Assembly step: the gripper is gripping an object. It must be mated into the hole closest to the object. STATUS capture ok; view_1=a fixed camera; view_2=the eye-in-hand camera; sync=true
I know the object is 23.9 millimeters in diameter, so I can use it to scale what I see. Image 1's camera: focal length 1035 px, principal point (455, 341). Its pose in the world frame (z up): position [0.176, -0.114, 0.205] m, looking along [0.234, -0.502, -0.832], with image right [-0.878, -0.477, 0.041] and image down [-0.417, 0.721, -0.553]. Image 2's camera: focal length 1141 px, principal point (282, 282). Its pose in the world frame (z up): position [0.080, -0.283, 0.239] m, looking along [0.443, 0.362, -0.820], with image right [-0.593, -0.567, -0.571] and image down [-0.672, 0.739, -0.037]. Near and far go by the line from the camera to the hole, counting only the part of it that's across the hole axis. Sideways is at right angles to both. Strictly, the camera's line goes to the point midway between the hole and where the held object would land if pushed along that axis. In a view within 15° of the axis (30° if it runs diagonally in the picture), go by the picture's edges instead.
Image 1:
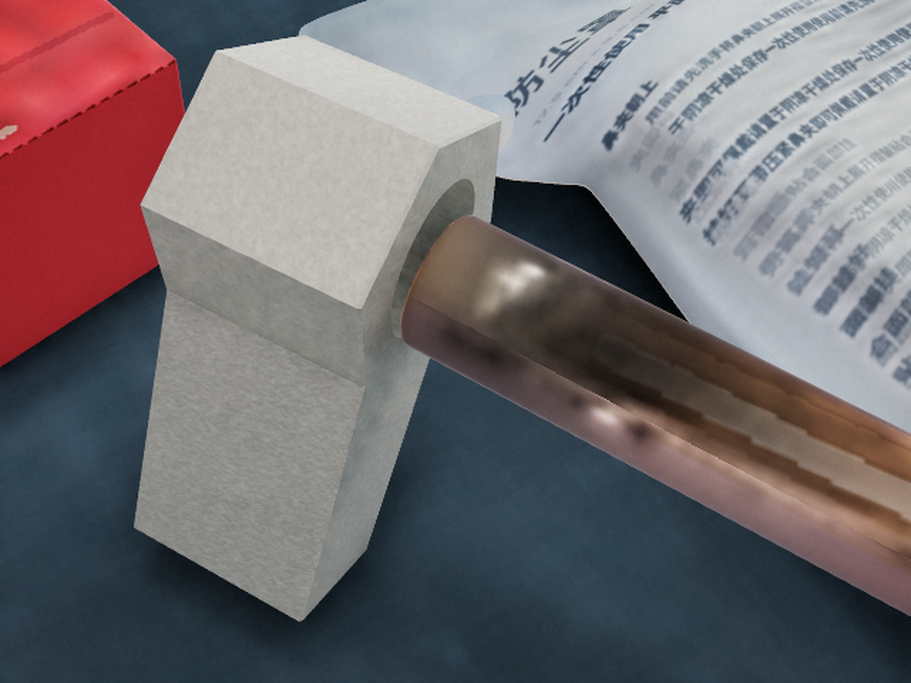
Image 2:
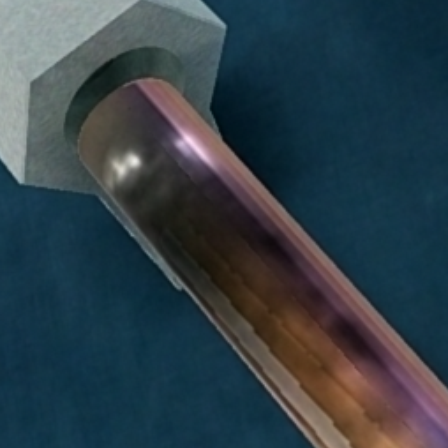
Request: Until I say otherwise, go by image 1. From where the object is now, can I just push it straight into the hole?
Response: No. Tilt the object's back end 3° toward the top of the picture, pivoting on its leading end. Move the object 2.7 mm toward the top of the picture. Then slide it straight in.
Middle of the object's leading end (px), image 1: (434, 277)
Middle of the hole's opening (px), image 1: (434, 259)
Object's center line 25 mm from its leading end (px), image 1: (568, 347)
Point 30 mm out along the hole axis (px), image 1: (599, 334)
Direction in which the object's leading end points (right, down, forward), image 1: [-0.86, -0.46, 0.21]
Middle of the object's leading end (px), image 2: (125, 121)
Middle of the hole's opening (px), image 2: (126, 105)
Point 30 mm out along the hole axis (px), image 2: (210, 201)
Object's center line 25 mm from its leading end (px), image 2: (196, 203)
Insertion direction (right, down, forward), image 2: [-0.59, -0.67, 0.44]
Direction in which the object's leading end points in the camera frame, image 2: [-0.60, -0.69, 0.40]
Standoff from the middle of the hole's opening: 1.5 mm
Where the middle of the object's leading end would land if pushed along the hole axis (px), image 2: (121, 117)
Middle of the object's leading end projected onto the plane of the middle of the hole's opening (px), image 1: (426, 273)

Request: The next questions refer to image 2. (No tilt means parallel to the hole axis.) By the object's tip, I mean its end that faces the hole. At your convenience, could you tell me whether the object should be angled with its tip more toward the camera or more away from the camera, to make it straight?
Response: Away

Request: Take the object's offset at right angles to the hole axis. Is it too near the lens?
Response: No

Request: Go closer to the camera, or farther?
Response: Closer.
